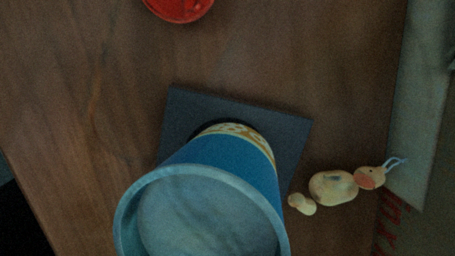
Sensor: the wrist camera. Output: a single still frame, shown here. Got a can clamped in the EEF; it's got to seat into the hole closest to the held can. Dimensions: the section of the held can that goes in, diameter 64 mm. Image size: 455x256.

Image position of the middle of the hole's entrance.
(225, 158)

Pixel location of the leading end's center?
(230, 165)

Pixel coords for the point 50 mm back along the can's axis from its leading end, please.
(213, 205)

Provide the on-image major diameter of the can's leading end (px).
88 px

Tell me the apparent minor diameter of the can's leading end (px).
81 px

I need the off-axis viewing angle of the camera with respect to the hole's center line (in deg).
27 deg

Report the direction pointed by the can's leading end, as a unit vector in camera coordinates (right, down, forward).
[0.17, -0.21, 0.96]

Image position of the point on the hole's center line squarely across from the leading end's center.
(226, 164)

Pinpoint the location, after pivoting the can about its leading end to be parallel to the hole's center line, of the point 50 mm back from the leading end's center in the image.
(241, 215)

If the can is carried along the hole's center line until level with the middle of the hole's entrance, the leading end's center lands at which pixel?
(228, 159)

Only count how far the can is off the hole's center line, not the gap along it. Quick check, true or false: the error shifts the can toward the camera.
False

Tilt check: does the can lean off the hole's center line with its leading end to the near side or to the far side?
Far side

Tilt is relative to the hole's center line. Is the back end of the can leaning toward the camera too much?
Yes

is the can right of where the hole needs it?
yes

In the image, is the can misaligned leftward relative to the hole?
No

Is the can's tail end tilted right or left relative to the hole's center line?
Left

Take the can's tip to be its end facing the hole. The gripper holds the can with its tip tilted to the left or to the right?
The tip is tilted to the right.
